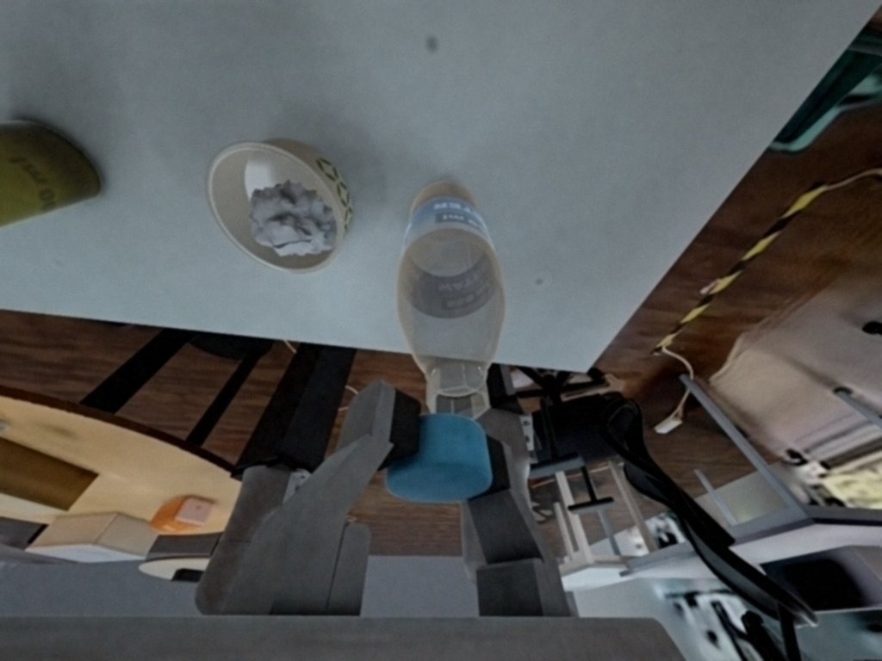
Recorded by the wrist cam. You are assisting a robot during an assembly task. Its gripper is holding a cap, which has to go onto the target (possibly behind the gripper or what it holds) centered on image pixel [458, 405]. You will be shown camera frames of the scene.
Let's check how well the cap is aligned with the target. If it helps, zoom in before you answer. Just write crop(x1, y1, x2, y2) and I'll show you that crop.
crop(340, 330, 550, 540)
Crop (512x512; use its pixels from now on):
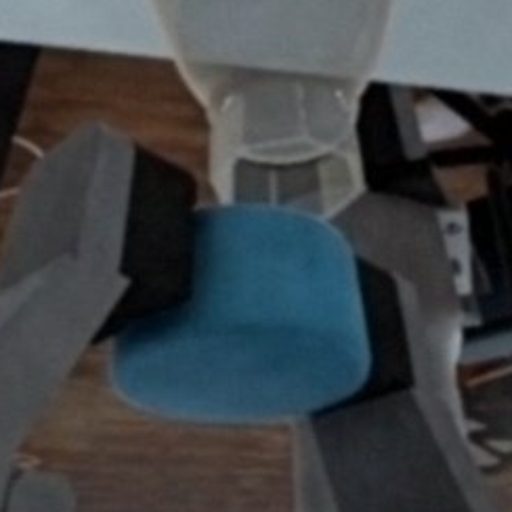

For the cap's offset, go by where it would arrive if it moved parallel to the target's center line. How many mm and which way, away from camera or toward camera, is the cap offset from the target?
8.6 mm toward the camera.

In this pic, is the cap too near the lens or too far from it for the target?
Too near

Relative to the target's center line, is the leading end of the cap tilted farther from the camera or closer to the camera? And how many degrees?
1° closer

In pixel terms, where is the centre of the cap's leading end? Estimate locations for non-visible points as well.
(237, 262)

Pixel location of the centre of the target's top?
(288, 184)

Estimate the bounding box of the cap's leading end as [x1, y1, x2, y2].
[121, 198, 351, 312]

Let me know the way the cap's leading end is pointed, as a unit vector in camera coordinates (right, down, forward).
[-0.03, -0.67, 0.75]

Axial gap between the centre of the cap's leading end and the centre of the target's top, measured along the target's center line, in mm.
17.4 mm

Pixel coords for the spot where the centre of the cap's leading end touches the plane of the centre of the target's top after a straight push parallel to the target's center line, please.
(237, 154)
